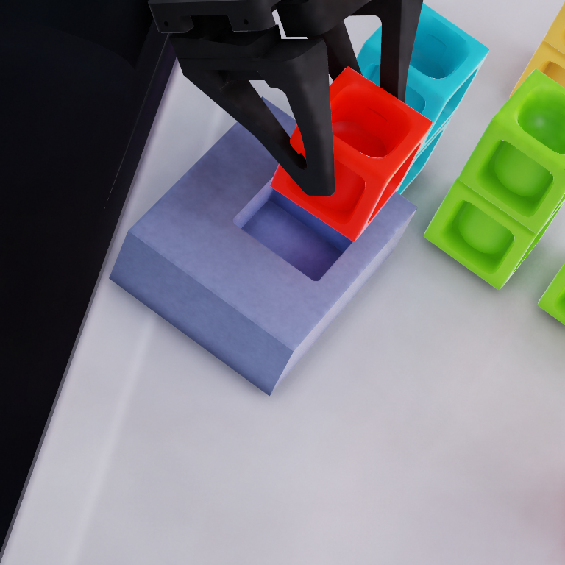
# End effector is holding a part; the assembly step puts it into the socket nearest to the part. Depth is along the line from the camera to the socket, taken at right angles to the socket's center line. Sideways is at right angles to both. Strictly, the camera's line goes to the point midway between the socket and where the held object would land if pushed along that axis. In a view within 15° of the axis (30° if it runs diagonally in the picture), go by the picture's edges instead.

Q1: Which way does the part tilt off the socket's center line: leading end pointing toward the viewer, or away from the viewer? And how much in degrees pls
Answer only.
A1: 0 degrees
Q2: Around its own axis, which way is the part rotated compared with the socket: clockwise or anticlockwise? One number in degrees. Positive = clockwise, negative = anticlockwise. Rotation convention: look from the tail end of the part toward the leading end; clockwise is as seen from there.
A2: -2
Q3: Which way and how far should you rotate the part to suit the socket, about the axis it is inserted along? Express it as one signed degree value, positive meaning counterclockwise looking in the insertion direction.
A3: -2°
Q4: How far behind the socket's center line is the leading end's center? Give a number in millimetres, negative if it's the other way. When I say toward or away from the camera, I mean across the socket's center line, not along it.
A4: 6.0
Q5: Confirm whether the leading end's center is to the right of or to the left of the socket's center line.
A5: right
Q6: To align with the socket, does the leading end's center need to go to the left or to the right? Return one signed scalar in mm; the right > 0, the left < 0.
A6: -6.2
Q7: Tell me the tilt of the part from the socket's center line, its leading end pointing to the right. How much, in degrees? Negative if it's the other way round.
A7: 1
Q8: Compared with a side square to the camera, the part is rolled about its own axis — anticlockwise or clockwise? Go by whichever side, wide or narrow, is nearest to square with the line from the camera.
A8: clockwise
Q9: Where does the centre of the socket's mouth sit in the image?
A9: (301, 222)
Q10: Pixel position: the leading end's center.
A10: (335, 185)
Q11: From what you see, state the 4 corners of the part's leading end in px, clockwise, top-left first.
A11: (317, 129), (401, 184), (353, 244), (267, 187)
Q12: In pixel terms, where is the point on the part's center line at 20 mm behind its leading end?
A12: (349, 157)
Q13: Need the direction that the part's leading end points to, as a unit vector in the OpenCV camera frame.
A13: [-0.28, 0.57, 0.77]
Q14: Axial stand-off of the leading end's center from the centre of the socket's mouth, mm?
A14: 24.2 mm
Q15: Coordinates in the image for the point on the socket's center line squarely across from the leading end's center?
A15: (317, 188)
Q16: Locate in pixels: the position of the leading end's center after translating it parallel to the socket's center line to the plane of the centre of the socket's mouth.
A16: (318, 219)
